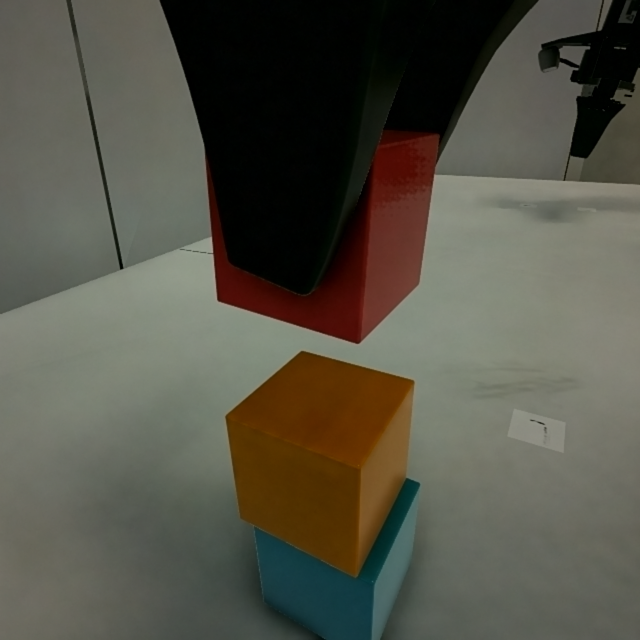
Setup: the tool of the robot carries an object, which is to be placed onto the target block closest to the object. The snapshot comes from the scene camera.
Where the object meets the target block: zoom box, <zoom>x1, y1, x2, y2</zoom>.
<zoom>90, 170, 480, 560</zoom>
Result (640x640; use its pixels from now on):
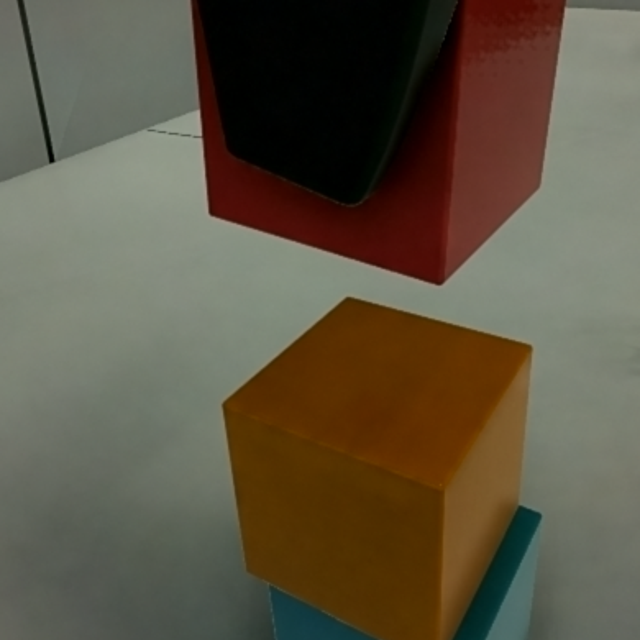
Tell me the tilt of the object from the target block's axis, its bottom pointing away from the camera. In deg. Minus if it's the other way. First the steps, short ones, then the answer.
Bottom at [383, 203]
10 mm back along its center line: [385, 145]
If it were straight, that would be at [383, 144]
The difference has a component of 0.5 px toward the camera
At about 1.98 px/mm, that's 0.5 / 1.98 = 0.3 mm
Its tail end leans asin(0.3 / 10) = 2° that way, so its bottom points away from the camera
Final answer: 2
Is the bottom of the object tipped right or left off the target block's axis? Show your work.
Bottom at [383, 203]
10 mm back along its center line: [385, 145]
If it were straight, that would be at [383, 144]
The difference has a component of 2.8 px right
At about 6.32 px/mm, that's 2.8 / 6.32 = 0.4 mm
Its tail end leans asin(0.4 / 10) = 2° that way, so its bottom points left
Final answer: left
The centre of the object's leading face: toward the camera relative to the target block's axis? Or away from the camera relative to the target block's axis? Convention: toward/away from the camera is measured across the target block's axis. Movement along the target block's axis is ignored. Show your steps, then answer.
Bottom at [383, 203], target block at [385, 371]
Gap along the axis ≈ 28.5 mm
Pushed straight on, it lands at [386, 347]
Its miss has a component of 24.0 px away from the camera
Scale that way ≈ 3.28 px/mm
Offset = 24.0 / 3.28 = 7.3 mm
Final answer: away
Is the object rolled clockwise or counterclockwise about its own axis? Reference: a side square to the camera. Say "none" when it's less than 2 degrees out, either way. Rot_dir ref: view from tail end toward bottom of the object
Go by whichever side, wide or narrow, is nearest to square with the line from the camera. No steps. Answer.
clockwise
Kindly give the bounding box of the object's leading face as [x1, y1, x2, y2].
[206, 145, 541, 290]
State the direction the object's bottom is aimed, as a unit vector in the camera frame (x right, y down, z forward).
[-0.03, 0.89, 0.46]
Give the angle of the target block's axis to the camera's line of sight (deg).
54 degrees
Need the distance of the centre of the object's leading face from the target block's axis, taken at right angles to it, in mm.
7.3 mm
